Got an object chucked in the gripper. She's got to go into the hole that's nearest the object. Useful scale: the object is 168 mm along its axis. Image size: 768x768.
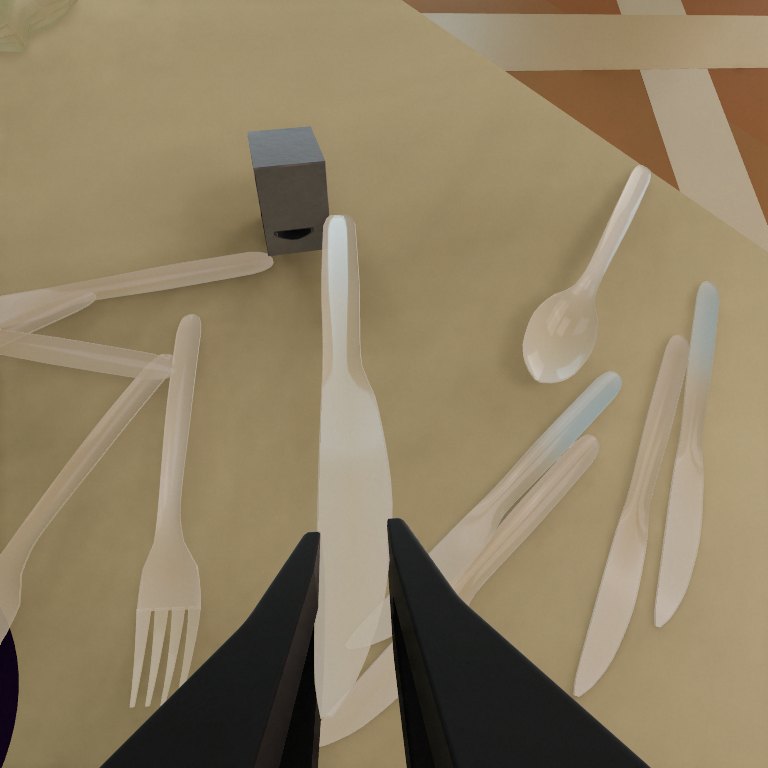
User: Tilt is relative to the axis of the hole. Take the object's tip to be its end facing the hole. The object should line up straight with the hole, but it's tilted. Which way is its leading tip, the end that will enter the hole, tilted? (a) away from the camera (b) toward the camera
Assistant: a
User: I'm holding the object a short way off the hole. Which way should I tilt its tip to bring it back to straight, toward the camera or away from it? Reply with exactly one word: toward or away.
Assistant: toward
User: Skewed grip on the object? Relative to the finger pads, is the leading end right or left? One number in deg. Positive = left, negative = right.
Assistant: 1
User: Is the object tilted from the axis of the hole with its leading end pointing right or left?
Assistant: Right
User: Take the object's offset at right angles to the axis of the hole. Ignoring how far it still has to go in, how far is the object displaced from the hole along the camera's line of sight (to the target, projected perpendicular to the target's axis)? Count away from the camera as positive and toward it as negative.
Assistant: -2.6 mm
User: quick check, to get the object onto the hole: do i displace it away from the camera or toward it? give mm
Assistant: away from the camera, 2.6 mm
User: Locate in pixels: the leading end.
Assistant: [339, 215]
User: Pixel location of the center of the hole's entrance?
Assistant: [294, 234]
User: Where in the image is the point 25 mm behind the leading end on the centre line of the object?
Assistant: [340, 249]
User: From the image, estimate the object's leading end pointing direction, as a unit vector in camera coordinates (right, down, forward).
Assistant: [-0.08, -0.69, 0.72]
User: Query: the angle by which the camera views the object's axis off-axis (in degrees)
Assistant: 27
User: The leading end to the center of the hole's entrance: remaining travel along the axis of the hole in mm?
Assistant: 1.1 mm
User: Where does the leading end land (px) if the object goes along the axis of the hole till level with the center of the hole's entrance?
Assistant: [338, 213]
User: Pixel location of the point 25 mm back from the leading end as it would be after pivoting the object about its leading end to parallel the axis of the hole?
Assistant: [352, 248]
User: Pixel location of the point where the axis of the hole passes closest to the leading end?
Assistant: [294, 235]
